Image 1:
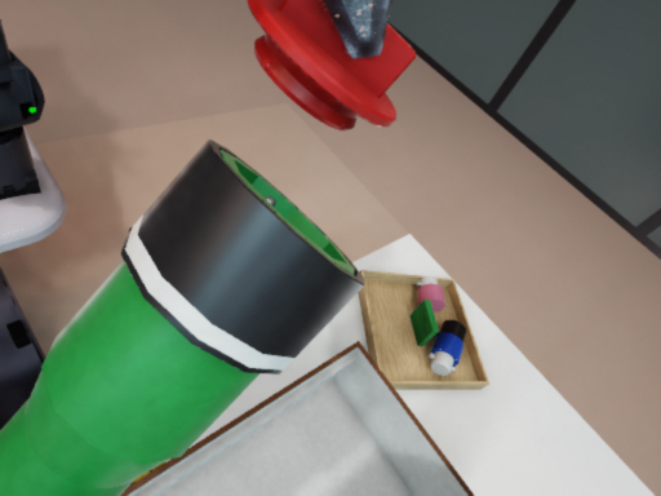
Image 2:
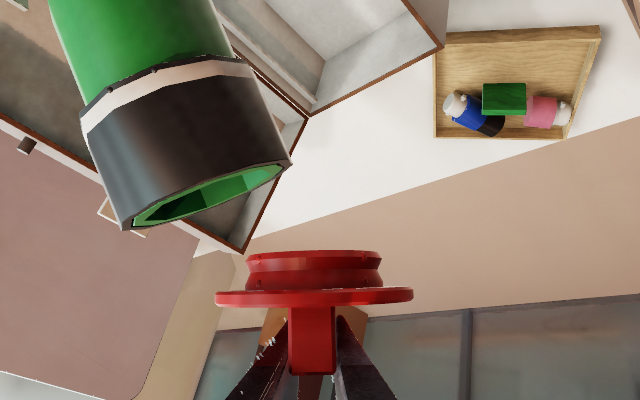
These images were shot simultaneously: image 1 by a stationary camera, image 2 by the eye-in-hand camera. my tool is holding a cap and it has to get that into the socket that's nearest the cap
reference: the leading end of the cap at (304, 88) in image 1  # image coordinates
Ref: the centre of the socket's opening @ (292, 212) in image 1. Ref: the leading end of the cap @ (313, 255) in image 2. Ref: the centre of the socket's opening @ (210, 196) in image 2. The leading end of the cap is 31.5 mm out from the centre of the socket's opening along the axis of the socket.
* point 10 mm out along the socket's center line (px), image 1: (314, 188)
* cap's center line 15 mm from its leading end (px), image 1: (333, 50)
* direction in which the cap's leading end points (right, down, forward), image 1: [-0.64, 0.61, 0.47]
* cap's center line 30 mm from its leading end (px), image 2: (316, 358)
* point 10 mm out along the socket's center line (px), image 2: (221, 223)
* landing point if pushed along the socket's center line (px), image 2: (273, 160)
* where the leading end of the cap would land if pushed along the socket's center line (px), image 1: (241, 159)

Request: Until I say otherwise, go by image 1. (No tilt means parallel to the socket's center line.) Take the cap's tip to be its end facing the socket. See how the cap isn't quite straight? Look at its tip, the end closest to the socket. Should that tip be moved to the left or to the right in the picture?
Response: Left

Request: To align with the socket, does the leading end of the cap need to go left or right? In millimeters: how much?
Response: right, 22.7 mm

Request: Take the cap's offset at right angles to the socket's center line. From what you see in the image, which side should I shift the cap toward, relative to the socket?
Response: The right

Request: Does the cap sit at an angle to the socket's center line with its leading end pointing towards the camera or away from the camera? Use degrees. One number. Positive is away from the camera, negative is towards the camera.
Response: 22

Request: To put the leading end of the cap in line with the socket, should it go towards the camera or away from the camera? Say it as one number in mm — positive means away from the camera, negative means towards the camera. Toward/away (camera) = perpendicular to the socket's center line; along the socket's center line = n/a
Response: -21.0

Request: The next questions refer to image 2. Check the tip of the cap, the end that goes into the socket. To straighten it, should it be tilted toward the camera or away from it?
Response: Toward the camera

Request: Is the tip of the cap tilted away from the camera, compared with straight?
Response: Yes

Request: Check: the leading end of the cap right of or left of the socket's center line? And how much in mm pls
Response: right, 23.2 mm
